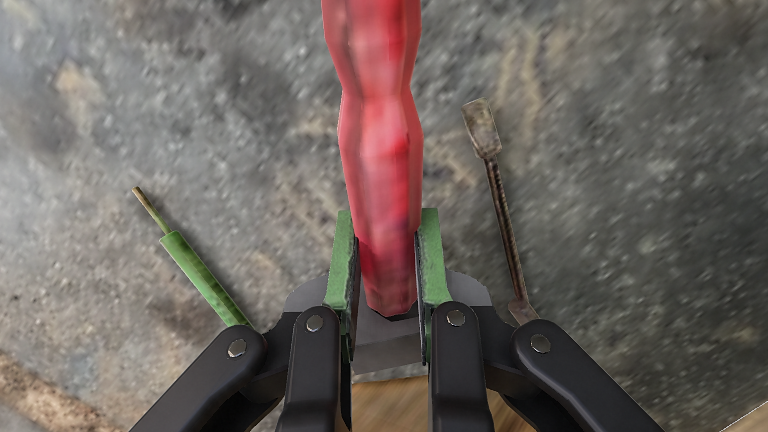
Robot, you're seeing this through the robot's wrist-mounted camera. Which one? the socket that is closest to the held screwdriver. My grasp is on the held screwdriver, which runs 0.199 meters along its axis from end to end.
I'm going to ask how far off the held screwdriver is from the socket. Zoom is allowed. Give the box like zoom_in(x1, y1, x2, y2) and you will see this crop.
zoom_in(250, 130, 550, 430)
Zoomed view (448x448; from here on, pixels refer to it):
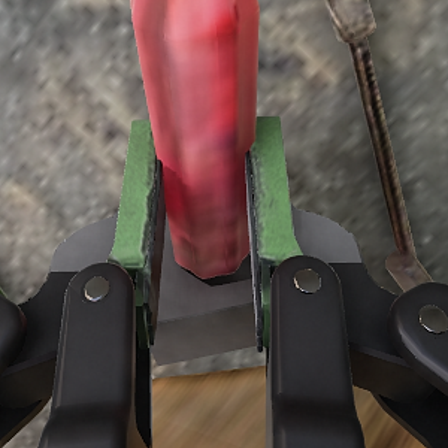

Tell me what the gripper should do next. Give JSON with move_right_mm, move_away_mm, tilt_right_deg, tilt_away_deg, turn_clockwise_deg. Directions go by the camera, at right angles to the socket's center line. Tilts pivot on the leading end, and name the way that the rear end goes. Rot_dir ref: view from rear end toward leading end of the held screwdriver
{"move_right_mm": 3.0, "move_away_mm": 2.9, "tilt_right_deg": -1, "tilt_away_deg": -2, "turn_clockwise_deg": 0}

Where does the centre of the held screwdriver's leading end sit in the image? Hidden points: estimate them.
(212, 246)

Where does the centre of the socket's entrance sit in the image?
(221, 240)

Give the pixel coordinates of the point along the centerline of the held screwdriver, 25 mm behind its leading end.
(207, 193)

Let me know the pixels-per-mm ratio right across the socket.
3.3

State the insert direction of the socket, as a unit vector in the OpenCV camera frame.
[0.08, 0.69, 0.72]

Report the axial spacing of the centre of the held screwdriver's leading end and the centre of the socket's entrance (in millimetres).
2

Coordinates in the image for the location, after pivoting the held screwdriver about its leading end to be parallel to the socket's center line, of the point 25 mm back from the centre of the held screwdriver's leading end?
(206, 197)

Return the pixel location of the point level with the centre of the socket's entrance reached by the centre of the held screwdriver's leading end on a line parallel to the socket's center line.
(212, 249)
